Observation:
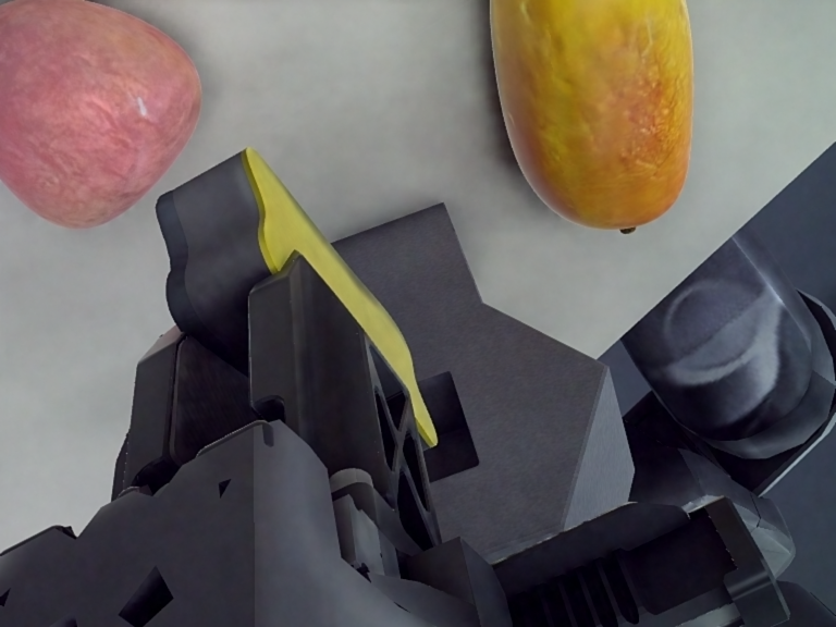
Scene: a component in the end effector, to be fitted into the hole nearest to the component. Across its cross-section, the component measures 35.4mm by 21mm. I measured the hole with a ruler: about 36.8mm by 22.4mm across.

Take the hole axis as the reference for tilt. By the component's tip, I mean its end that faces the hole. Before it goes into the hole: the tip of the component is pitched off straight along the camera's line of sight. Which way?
Away from the lens
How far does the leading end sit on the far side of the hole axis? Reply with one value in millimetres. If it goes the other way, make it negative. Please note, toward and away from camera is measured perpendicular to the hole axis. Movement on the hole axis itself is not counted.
-18.4
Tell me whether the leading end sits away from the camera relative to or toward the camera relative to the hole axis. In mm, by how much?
toward, 18.4 mm
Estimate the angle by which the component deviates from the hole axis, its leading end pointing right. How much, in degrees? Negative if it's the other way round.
11
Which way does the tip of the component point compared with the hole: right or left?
Right
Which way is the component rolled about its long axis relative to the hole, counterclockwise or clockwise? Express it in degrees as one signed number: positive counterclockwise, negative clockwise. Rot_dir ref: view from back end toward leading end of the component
1
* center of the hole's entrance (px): (423, 428)
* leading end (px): (383, 410)
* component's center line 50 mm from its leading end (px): (266, 286)
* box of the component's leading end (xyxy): [332, 341, 441, 484]
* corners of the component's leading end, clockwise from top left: (332, 379), (406, 341), (441, 444), (359, 484)
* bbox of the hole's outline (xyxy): [374, 369, 480, 496]
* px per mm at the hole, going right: 3.9
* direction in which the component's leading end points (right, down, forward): [0.40, 0.53, 0.75]
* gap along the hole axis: 28.3 mm
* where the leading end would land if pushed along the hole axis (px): (421, 488)
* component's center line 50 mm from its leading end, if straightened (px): (299, 234)
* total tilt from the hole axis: 15 degrees
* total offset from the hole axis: 19.6 mm
